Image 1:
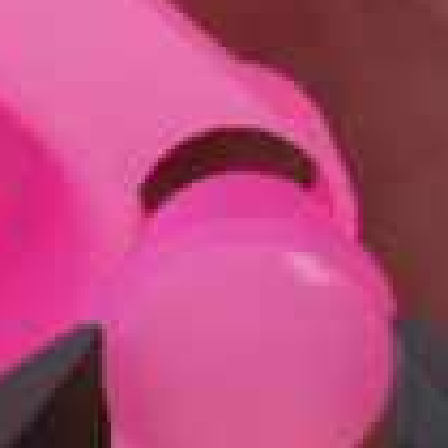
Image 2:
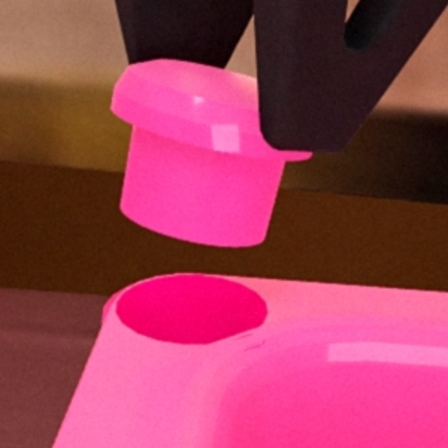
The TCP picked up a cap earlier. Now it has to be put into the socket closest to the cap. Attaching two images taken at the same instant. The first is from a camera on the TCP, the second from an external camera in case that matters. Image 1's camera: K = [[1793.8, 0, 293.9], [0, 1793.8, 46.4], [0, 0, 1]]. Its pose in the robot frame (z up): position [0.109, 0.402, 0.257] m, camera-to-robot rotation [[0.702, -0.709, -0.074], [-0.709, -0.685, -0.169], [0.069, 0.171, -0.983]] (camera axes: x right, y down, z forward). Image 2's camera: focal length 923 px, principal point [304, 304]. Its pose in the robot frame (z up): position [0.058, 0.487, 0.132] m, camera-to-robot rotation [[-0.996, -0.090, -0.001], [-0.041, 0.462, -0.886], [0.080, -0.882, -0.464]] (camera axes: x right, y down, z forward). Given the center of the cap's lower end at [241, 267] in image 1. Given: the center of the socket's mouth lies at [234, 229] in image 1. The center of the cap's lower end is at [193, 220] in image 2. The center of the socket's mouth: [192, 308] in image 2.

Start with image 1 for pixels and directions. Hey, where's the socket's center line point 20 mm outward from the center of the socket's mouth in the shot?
[242, 282]
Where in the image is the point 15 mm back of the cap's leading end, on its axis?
[246, 343]
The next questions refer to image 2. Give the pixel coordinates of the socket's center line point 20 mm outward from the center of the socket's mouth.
[195, 189]
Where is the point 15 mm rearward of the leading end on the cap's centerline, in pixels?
[214, 122]
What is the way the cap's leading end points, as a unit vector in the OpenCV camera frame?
[-0.24, 0.91, 0.33]
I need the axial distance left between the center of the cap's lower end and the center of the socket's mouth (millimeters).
15
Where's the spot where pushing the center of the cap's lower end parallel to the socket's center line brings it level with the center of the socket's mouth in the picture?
[191, 308]
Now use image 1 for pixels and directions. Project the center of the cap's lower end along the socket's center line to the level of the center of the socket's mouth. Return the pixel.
[235, 228]
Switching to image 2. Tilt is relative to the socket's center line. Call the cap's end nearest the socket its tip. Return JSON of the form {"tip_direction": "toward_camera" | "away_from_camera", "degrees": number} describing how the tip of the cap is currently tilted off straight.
{"tip_direction": "toward_camera", "degrees": 7}
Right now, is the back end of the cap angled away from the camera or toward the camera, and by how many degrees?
Away from the camera, 7 degrees
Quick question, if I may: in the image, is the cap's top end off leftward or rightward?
It is off 10° rightward.
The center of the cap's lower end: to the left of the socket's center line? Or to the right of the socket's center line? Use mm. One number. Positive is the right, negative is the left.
0
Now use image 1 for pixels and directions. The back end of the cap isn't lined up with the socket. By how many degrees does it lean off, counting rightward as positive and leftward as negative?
-2°
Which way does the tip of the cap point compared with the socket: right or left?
Right
